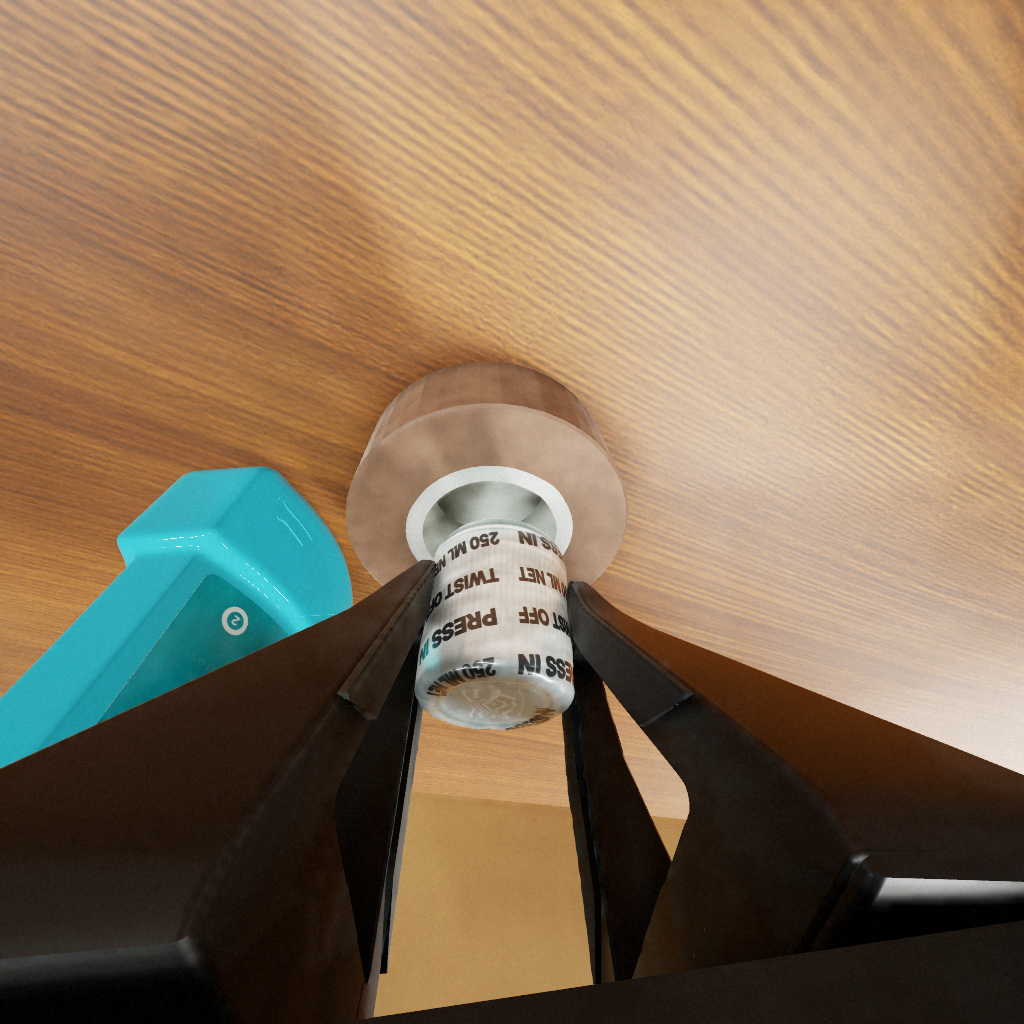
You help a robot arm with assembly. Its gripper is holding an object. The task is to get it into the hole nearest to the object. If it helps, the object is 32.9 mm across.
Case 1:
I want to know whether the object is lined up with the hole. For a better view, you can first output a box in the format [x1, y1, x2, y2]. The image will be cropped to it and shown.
[260, 310, 650, 700]
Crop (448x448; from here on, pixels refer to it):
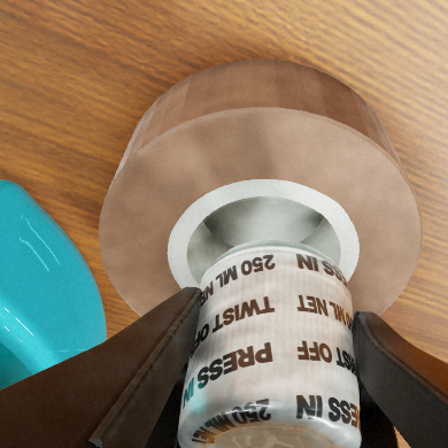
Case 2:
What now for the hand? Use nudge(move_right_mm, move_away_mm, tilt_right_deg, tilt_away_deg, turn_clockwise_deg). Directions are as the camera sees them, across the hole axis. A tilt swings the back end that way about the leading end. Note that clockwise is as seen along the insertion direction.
nudge(-2.1, -5.3, 3, -6, 0)
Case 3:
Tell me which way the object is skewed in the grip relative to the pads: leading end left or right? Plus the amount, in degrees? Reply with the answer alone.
right, 1°
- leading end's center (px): [274, 285]
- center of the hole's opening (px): [264, 259]
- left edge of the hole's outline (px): [187, 262]
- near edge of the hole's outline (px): [261, 195]
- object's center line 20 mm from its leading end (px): [272, 366]
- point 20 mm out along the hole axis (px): [266, 329]
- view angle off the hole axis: 42°
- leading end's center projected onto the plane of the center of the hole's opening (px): [274, 276]
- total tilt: 7°
